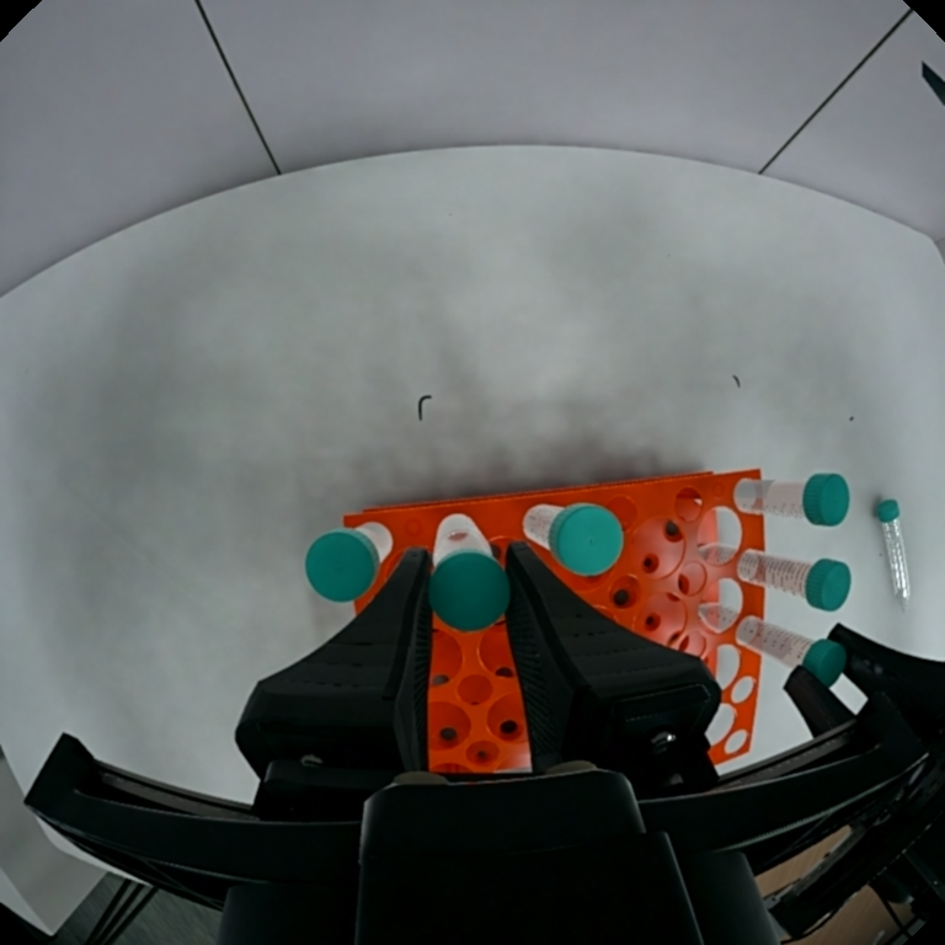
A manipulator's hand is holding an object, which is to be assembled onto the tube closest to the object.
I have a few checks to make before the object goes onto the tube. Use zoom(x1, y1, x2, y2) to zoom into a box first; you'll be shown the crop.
zoom(390, 500, 550, 660)
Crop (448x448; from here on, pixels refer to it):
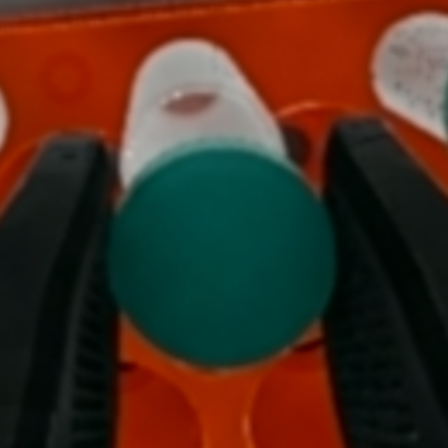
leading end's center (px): (219, 243)
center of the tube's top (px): (203, 162)
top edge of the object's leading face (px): (219, 135)
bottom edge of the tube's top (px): (203, 243)
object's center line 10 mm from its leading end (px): (222, 261)
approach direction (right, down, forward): [-0.06, 0.03, 1.00]
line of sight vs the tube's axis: 10°
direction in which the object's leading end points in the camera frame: [-0.04, 0.10, 0.99]

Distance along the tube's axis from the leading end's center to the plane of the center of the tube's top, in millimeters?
Hard to tell when looking along the axis: probably 1 to 15 mm. A look from the side would help.
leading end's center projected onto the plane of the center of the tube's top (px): (217, 233)

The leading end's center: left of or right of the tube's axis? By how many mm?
right, 1.4 mm

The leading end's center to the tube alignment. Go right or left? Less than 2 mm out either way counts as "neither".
neither

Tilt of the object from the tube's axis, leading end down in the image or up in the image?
down

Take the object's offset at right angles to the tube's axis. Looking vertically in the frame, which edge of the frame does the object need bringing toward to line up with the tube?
The top edge

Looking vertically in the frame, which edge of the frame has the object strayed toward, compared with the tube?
The bottom edge
